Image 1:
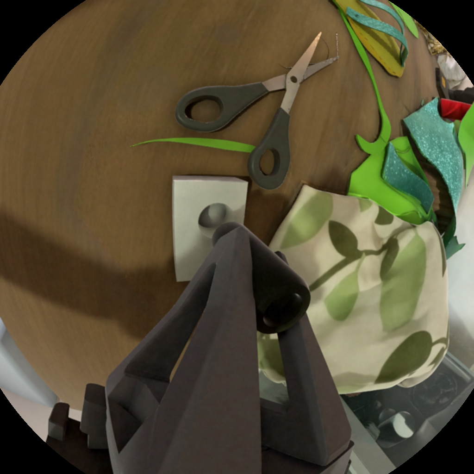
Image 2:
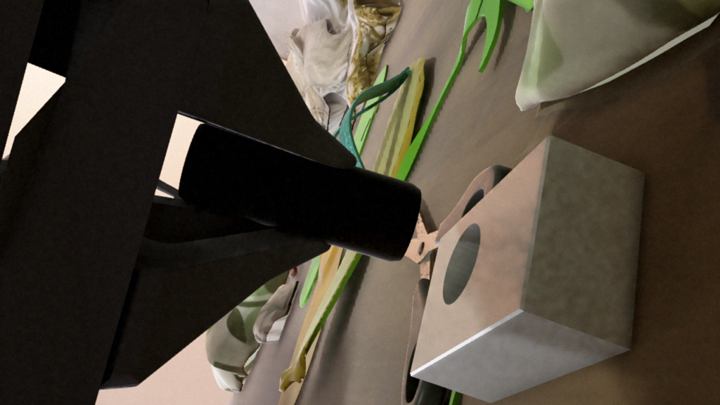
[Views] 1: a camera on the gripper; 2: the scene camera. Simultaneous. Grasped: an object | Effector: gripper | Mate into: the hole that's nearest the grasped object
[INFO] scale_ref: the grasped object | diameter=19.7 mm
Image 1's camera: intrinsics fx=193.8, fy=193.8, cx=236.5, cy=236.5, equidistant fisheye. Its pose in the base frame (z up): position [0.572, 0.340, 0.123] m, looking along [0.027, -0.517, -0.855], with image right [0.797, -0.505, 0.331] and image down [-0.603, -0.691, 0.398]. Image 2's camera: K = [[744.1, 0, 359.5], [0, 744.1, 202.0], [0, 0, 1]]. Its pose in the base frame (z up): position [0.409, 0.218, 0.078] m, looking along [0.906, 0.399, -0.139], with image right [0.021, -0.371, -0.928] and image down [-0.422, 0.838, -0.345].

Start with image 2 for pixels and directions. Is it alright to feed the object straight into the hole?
No. Swing the object's tail end 4° toward the top of the picture, pivoting on its leading end. Shift the object 4.5 mm toward the bottom of the picture and 2.3 mm to the far side. Then push it straight in.
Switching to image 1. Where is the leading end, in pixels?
(230, 239)
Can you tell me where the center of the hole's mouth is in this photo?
(216, 221)
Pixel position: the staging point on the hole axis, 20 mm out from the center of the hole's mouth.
(227, 235)
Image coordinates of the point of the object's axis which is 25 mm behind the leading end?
(247, 262)
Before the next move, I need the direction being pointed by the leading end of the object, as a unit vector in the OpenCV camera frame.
[-0.30, -0.34, 0.89]
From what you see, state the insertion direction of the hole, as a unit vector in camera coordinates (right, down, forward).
[-0.33, -0.40, 0.86]
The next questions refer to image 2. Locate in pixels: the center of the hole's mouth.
(461, 263)
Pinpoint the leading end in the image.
(408, 224)
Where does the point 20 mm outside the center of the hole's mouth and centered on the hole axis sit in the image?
(386, 236)
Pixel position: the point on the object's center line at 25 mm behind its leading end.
(309, 195)
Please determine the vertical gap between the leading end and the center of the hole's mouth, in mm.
16.3
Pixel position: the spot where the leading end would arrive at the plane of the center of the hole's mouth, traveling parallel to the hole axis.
(469, 247)
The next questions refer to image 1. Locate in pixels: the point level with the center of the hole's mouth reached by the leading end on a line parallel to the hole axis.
(221, 227)
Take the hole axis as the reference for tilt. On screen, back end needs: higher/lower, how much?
Lower, 4°
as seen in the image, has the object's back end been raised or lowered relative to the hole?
it's been raised.
